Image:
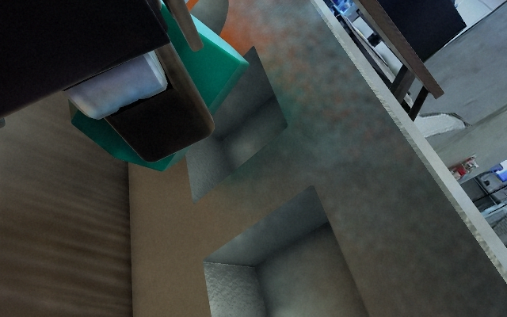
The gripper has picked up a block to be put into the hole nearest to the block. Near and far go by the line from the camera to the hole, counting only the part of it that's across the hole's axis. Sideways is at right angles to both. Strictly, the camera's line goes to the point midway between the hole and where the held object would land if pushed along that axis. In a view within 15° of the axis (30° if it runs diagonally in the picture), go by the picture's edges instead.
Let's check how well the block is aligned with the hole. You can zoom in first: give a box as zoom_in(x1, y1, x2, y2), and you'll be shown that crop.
zoom_in(50, 0, 350, 300)
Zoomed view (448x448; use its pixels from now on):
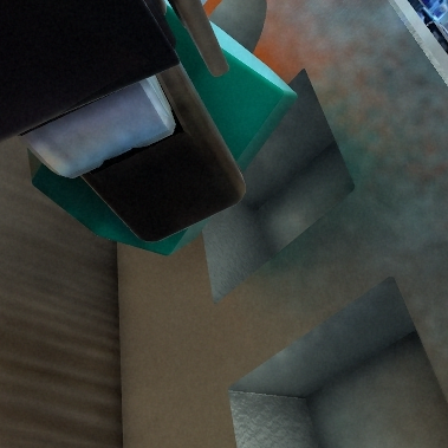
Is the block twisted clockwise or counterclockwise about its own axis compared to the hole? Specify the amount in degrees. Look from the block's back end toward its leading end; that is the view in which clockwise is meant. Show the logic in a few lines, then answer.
Across its leading end, its midline runs from (185, 221) to (284, 81)
Matched to the hole, that would run from (181, 206) to (293, 94)
So it's rolled about 16° counterclockwise
So: Counterclockwise, 16 degrees
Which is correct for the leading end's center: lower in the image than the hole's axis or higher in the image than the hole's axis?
Higher
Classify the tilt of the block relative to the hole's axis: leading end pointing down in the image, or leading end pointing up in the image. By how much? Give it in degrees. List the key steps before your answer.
Leading end at (232, 155)
10 mm back along its center line: (197, 137)
If it were straight, that would be at (197, 136)
The difference has a component of 0.1 px down in the image
At about 4.61 px/mm, that's 0.1 / 4.61 = 0.0 mm
Its back end leans asin(0.0 / 10) = 0° that way
So: 0 degrees
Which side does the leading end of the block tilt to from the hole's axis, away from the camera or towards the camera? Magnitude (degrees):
Away, 1 degree
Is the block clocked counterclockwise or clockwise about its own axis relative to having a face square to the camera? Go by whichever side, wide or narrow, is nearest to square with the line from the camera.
Clockwise
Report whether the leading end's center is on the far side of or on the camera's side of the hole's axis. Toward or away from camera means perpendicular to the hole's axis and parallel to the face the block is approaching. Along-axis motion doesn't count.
Far side
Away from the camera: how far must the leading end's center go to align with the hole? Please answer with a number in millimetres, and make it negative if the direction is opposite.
-11.6
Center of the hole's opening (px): (259, 184)
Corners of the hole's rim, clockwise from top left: (304, 67), (355, 188), (214, 305), (194, 182)
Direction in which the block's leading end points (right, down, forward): [0.67, 0.28, 0.69]
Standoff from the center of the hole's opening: 2.3 mm
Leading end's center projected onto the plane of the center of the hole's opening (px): (240, 159)
